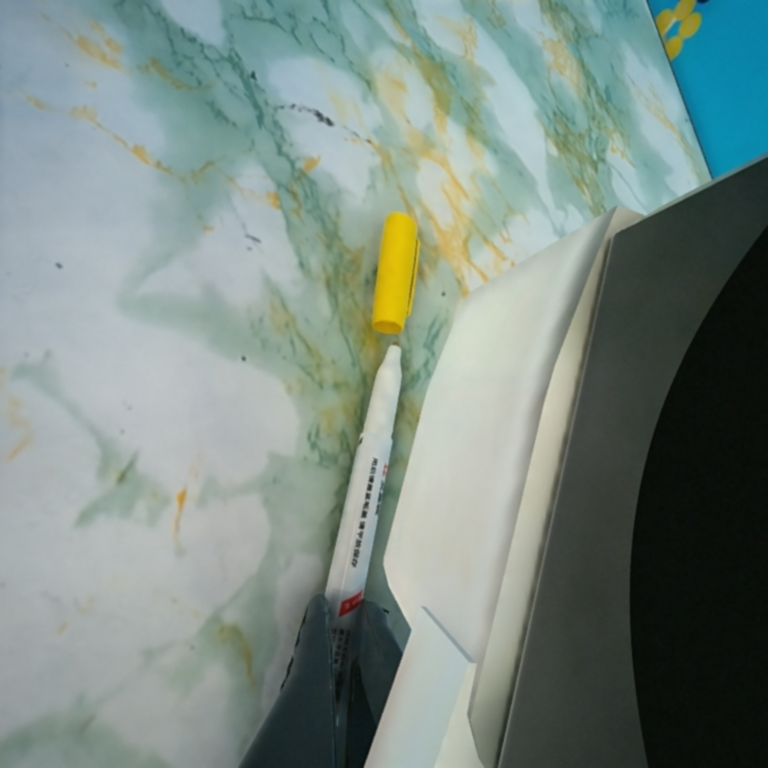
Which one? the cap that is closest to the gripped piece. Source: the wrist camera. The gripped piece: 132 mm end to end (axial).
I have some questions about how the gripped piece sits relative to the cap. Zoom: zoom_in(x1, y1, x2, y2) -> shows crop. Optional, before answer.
zoom_in(330, 310, 450, 430)
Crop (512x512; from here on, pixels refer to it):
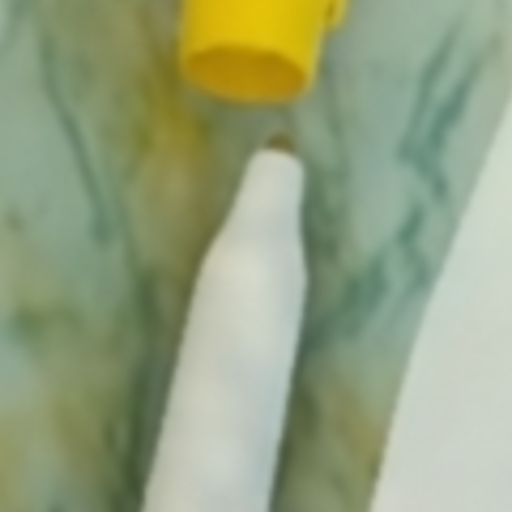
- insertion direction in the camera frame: [0.12, -0.94, 0.31]
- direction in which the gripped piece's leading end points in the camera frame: [0.19, -0.93, 0.32]
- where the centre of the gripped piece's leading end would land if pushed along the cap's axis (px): [289, 80]
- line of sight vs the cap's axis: 65°

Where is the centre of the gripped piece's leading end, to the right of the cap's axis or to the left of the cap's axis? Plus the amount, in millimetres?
3.5 mm right

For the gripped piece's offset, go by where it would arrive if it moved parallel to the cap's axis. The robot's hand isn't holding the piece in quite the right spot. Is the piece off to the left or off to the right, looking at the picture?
It's off to the right.
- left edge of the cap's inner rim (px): [185, 67]
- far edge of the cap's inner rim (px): [242, 99]
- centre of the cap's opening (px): [245, 75]
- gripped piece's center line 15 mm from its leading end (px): [245, 313]
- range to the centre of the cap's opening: 15.4 cm

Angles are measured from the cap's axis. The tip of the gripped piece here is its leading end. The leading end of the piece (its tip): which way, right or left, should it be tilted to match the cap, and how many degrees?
Left, 4°

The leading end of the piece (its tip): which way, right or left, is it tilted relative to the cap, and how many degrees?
Right, 4°
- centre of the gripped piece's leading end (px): [283, 133]
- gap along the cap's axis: 4.6 mm
